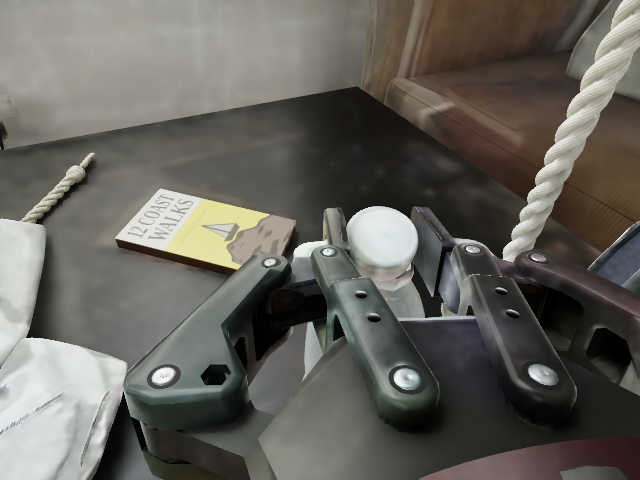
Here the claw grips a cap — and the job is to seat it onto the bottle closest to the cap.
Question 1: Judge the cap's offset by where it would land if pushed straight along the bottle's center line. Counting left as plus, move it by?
-5.2 mm
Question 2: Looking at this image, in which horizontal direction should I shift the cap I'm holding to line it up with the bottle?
To the right.
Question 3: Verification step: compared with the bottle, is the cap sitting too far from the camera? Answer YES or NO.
NO
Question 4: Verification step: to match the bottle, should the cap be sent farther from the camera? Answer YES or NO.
YES
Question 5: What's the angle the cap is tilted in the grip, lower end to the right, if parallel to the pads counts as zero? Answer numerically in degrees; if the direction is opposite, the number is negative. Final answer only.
1
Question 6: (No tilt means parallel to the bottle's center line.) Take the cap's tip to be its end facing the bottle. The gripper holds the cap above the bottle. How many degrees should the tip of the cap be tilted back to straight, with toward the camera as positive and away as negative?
+16°
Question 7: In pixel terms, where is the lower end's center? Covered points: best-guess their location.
(377, 249)
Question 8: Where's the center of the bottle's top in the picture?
(388, 257)
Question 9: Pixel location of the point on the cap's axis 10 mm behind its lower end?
(381, 237)
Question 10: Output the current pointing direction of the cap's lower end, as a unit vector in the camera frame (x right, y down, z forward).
[-0.02, 0.51, 0.86]
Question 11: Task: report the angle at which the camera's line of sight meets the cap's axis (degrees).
31 deg
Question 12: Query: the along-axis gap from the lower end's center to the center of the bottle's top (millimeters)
4.6 mm
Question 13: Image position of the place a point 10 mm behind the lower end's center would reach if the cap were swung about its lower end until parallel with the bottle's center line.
(382, 232)
